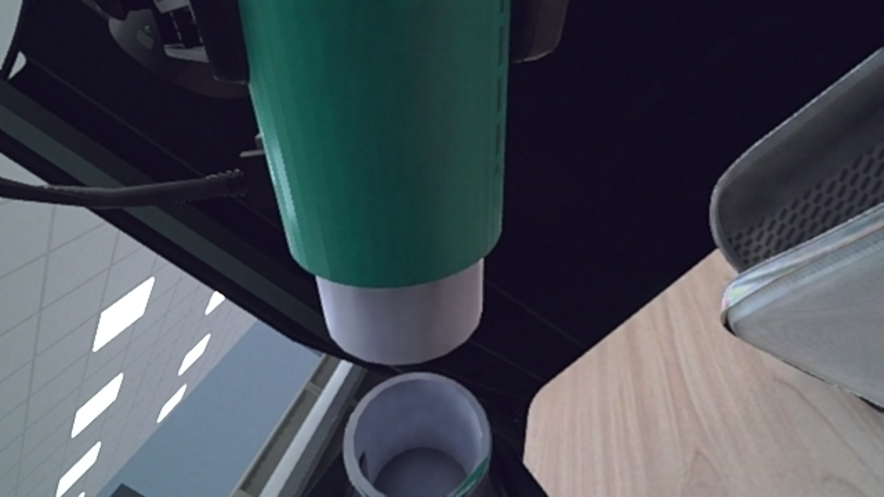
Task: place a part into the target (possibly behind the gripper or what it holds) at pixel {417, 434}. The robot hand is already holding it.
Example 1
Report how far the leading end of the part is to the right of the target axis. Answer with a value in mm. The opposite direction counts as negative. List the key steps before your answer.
Leading end at (404, 306), target at (417, 434)
Gap along the axis ≈ 29.5 mm
Pushed straight in, it lands at (413, 419)
Its miss has a component of 3.0 px to the left
Scale that way ≈ 5.93 px/mm
Offset = 3.0 / 5.93 = 0.5 mm
So: -0.5

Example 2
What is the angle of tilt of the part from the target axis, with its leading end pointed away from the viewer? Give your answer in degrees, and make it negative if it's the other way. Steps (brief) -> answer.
If it were straight, the part would be seen about 41° from end-on
It's seen about 50° from end-on
Its rear end leans 50 - 41 = 9° away from the viewer, so its leading end points toward the viewer
So: -9

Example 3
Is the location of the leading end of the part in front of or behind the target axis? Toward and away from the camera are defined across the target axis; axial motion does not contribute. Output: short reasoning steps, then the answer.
Leading end at (404, 306), target at (417, 434)
Gap along the axis ≈ 29.5 mm
Pushed straight in, it lands at (413, 419)
Its miss has a component of 15.7 px away from the viewer
Scale that way ≈ 5.61 px/mm
Offset = 15.7 / 5.61 = 2.8 mm
So: Behind
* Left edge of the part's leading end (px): (326, 314)
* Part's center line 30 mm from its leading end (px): (380, 64)
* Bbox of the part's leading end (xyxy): [327, 262, 481, 364]
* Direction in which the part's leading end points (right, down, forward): [0.03, 0.83, 0.55]
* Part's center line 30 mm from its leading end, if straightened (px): (386, 80)
